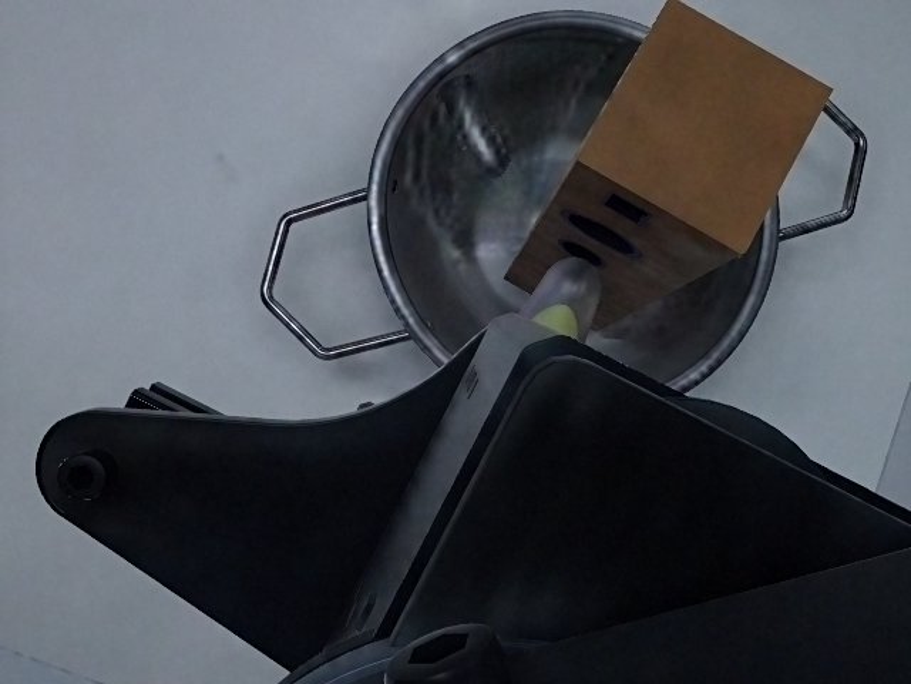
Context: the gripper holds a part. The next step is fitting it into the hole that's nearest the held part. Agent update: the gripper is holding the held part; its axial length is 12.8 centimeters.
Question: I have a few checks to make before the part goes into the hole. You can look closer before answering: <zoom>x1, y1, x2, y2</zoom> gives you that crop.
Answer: <zoom>520, 180, 690, 350</zoom>
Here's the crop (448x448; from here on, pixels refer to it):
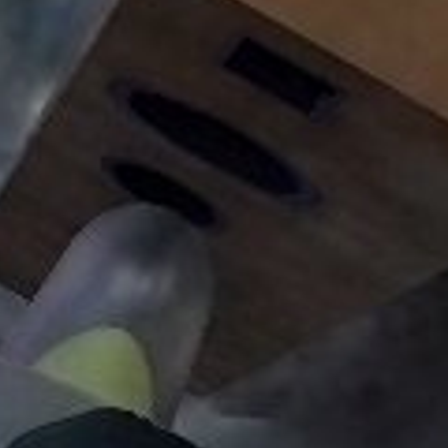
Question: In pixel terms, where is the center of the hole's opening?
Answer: (214, 142)
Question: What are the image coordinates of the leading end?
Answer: (176, 210)
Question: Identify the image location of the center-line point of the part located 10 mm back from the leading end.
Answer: (107, 337)
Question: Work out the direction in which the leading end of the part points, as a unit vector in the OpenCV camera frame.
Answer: [0.47, -0.88, 0.01]
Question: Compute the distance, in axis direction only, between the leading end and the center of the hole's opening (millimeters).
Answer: 4.9 mm
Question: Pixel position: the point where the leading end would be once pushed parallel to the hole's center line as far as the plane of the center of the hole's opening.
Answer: (209, 150)
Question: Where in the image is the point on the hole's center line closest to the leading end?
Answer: (180, 202)
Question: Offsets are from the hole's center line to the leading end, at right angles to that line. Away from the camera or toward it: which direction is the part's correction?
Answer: Toward the camera.
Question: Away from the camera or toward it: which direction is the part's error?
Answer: Away from the camera.
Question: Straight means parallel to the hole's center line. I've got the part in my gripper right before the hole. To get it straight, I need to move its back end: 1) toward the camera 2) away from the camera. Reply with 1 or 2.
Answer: 1
